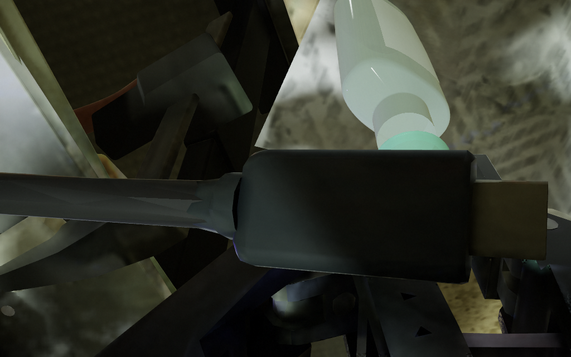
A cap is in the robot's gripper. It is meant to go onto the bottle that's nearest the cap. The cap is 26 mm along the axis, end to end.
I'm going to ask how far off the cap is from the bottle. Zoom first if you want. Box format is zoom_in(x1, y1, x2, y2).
zoom_in(340, 70, 480, 210)
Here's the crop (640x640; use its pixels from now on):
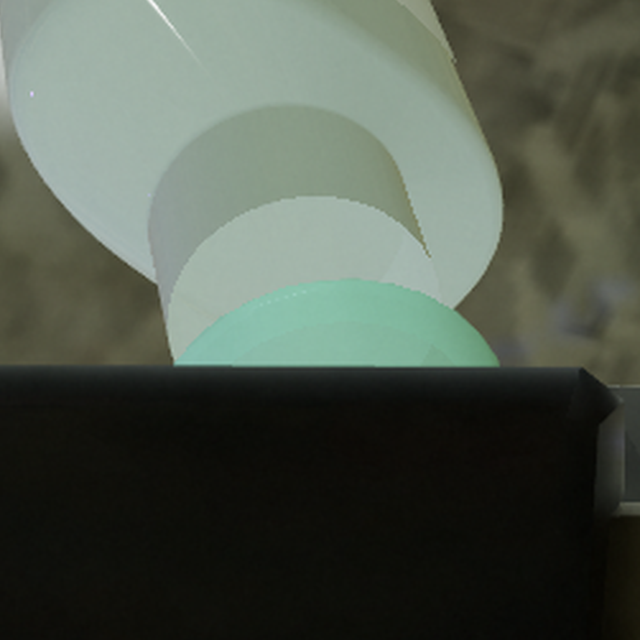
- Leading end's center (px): (326, 431)
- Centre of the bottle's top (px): (303, 316)
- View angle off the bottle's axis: 31 degrees
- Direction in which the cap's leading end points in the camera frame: [0.01, -0.57, 0.82]
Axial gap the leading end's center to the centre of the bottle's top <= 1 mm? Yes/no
No
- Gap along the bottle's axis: 9.2 mm
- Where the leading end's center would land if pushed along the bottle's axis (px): (305, 355)
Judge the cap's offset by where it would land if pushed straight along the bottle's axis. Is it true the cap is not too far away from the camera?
No
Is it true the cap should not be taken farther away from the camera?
Yes
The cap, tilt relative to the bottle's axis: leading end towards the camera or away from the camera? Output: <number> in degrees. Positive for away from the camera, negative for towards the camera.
-1
